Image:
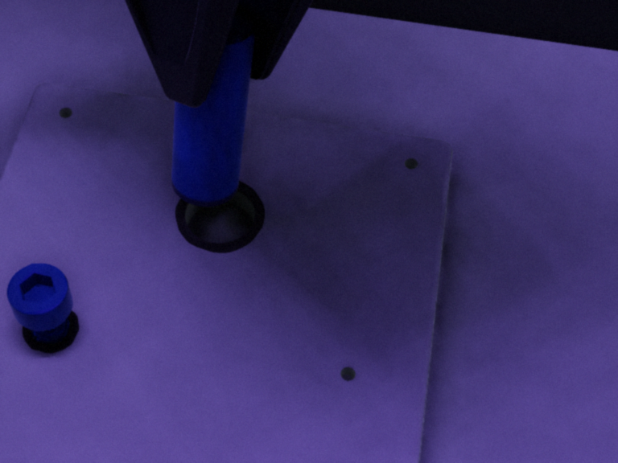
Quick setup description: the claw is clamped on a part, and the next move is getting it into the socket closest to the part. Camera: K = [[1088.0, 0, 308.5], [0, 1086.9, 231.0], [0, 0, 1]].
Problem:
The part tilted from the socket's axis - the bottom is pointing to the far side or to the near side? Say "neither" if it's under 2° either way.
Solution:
near side

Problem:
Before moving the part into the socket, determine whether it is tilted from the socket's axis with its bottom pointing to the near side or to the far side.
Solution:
near side
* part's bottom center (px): [204, 183]
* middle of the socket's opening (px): [219, 213]
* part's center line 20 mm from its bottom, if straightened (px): [201, 132]
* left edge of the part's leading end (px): [171, 183]
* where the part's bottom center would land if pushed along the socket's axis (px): [206, 201]

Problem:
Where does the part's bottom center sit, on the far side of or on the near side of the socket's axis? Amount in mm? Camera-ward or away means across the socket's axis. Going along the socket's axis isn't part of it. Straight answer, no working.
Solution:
3.8 mm to the far side

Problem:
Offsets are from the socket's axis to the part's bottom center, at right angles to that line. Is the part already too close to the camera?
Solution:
No

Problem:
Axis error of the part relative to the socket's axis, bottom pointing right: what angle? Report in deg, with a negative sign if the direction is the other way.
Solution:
-6

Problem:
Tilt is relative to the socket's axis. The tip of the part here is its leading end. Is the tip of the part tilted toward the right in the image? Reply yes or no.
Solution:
no
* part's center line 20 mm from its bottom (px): [209, 122]
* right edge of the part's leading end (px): [238, 183]
